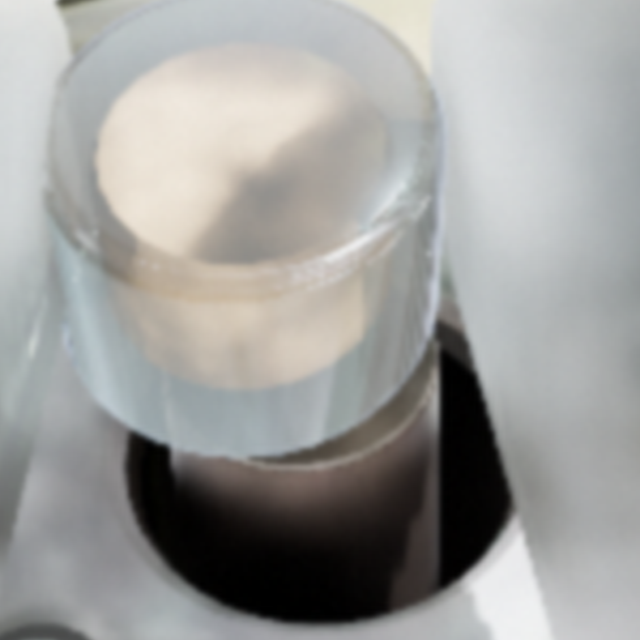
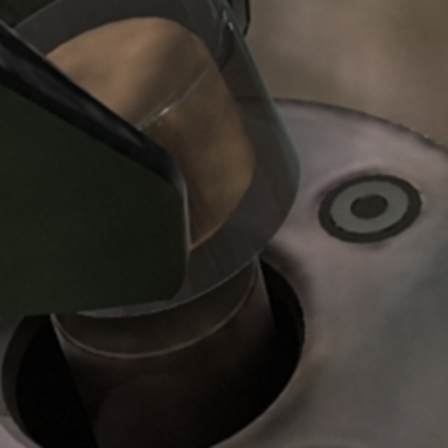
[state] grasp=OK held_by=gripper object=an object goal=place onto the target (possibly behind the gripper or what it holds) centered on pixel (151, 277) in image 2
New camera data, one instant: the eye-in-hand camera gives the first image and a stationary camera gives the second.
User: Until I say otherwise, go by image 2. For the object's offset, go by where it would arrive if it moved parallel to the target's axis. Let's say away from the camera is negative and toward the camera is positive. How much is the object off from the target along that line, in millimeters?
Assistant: -2.3 mm
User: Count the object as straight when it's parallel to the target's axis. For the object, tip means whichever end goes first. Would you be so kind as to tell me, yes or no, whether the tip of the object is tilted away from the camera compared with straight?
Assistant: No
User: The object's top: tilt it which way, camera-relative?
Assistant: Toward the camera.
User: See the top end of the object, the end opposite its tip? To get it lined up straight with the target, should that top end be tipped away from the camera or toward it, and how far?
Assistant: Toward the camera, 3 degrees.
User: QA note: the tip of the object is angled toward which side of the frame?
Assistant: Right
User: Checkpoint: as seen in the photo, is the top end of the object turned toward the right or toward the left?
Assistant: left
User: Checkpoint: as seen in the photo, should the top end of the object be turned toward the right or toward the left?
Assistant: right
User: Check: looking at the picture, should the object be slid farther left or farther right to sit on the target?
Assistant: Farther left
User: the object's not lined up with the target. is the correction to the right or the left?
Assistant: to the left
